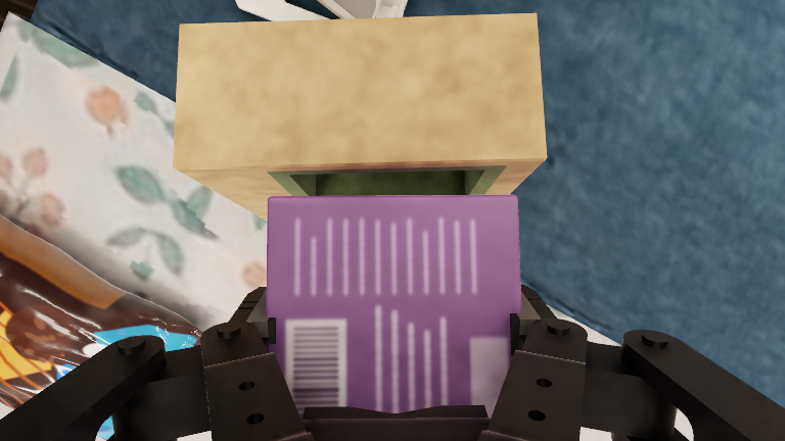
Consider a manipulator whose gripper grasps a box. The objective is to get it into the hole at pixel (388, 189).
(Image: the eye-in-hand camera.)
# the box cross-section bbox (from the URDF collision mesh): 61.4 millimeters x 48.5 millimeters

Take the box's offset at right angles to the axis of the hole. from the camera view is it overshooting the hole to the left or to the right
to the right
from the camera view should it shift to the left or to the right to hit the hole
to the left
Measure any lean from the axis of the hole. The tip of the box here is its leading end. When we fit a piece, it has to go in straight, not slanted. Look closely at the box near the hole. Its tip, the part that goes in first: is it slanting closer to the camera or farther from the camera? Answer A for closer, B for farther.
A
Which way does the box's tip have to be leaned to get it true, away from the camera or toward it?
Away
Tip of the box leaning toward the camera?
Yes
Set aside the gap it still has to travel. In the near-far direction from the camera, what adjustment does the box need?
Move it farther from the camera.
